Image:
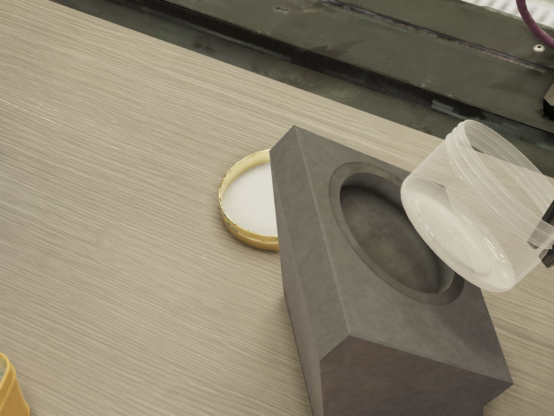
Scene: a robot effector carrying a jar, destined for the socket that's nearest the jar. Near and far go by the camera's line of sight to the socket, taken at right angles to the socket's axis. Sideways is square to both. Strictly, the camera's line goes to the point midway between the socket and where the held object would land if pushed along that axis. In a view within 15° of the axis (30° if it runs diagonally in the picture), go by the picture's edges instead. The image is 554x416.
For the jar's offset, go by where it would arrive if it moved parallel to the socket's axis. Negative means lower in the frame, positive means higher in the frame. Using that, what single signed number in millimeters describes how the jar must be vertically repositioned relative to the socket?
+22.6 mm
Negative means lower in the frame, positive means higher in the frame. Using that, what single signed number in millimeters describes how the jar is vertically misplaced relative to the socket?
-22.6 mm
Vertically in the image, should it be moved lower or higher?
Higher
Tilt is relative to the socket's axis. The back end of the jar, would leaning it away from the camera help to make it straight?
No
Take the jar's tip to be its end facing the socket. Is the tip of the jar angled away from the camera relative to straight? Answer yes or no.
no
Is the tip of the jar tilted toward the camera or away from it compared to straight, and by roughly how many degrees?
Toward the camera, 10°
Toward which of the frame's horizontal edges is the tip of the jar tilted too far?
Toward the bottom edge
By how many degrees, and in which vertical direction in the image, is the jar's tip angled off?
2° down
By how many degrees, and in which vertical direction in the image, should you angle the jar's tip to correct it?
2° up
